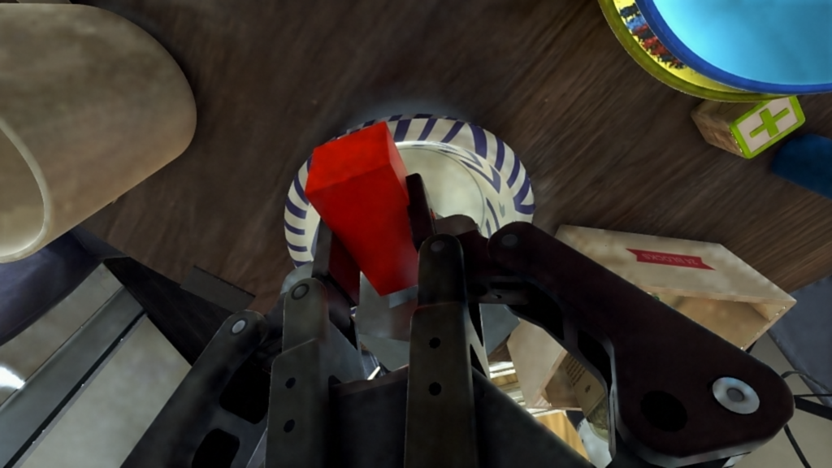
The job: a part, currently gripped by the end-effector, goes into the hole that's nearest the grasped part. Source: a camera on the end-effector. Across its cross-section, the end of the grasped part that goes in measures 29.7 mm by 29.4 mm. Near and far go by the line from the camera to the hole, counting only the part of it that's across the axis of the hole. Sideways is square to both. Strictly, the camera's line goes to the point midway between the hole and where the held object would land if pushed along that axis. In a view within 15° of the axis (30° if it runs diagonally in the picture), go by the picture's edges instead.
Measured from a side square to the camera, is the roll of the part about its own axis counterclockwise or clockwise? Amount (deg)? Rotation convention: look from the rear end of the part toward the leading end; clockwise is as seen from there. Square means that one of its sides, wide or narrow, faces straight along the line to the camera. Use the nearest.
clockwise, 17°
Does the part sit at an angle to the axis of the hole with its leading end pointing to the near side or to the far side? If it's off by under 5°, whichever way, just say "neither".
far side
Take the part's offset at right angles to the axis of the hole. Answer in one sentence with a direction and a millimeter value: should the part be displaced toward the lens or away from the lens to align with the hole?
It should be displaced 1.8 mm away from the lens.
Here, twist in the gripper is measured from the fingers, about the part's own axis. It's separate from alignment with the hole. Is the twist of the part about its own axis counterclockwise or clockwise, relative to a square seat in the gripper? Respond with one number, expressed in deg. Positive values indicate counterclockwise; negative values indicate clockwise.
-1
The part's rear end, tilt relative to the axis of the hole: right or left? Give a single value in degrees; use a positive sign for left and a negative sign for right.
-4
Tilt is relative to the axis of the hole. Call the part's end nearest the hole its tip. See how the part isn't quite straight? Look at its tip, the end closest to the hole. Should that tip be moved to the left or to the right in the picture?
Right
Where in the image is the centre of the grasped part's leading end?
(408, 262)
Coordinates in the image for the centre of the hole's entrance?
(417, 274)
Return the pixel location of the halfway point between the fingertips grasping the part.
(380, 207)
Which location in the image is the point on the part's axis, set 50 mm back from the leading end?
(360, 177)
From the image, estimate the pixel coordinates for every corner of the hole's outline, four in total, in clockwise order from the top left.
(390, 266), (443, 243), (449, 283), (388, 309)
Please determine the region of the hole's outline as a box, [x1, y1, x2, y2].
[388, 243, 449, 309]
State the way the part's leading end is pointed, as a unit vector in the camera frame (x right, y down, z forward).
[0.33, 0.67, 0.67]
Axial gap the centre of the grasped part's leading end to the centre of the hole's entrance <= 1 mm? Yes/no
no
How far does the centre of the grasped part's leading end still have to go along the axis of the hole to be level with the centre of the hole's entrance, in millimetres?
9.4 mm
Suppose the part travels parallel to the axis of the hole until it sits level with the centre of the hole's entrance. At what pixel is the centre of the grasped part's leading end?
(418, 276)
